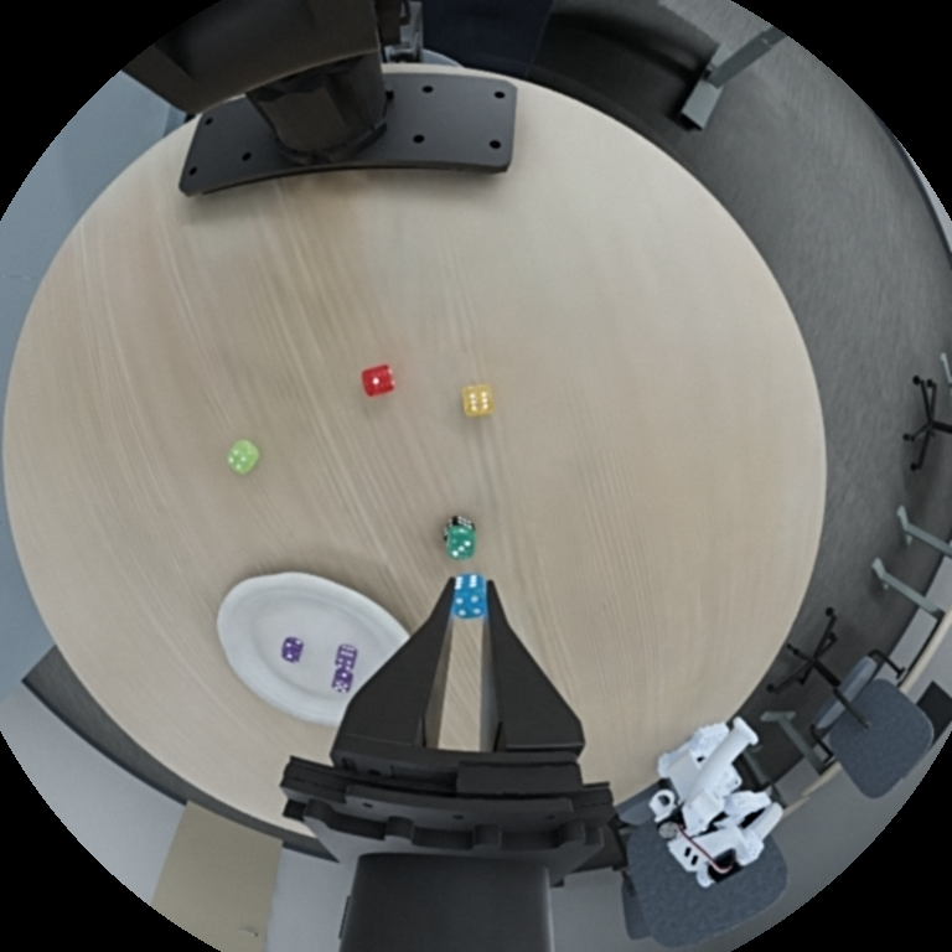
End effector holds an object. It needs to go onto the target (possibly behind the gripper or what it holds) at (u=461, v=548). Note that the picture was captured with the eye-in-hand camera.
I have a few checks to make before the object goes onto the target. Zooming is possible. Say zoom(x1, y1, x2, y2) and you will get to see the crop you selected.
zoom(400, 490, 530, 620)
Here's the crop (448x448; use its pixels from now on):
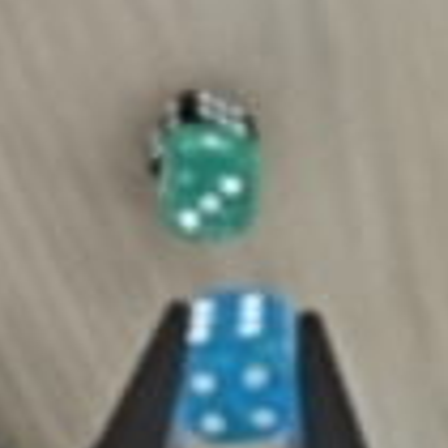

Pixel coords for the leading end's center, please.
(238, 333)

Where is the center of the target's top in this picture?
(210, 203)

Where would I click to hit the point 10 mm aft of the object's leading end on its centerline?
(235, 380)

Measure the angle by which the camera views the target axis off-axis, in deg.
28.2

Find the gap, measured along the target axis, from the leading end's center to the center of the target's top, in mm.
38.8

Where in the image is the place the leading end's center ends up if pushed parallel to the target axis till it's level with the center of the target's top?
(219, 189)

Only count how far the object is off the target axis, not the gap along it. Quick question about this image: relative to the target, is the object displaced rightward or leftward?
It's displaced rightward.

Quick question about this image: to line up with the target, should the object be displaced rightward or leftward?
It should be displaced leftward.

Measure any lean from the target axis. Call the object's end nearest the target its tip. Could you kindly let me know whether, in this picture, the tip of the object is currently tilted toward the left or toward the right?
The tip is tilted toward the right.

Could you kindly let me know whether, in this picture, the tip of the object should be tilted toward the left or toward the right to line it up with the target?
The tip should be tilted toward the left.

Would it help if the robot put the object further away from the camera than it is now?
Yes

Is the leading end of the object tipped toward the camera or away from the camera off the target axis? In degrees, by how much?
0.9 deg away
